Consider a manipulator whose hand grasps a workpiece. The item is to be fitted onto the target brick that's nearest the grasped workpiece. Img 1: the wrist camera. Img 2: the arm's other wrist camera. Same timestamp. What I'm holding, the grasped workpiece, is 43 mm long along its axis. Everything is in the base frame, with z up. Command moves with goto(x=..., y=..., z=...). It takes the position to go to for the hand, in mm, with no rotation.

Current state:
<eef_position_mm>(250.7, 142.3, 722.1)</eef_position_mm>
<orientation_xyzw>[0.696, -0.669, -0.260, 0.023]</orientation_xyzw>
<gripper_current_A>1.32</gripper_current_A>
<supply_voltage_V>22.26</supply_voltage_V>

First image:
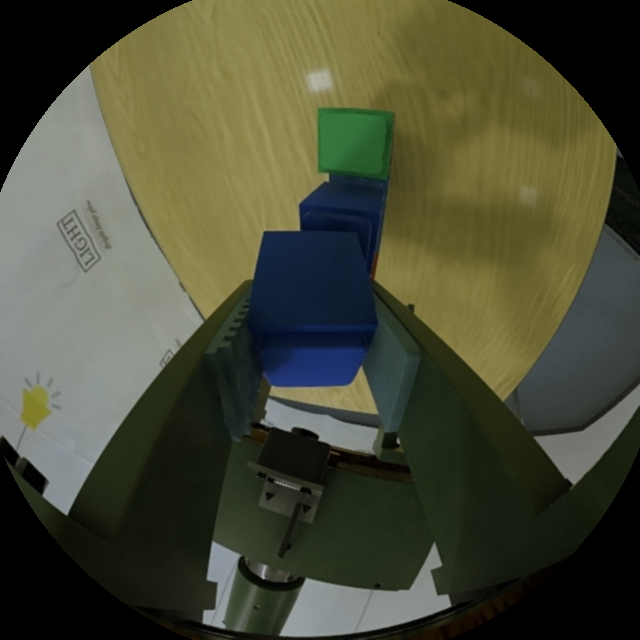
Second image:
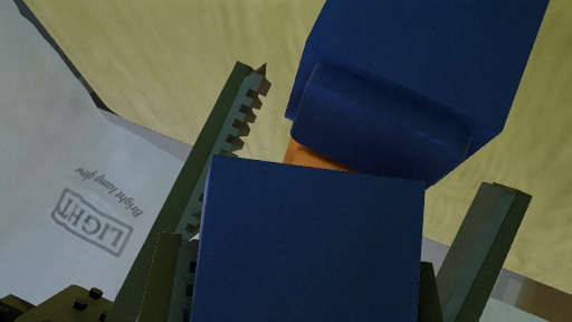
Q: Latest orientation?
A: [0.696, -0.669, -0.260, 0.023]
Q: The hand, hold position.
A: goto(x=250.7, y=142.3, z=722.1)
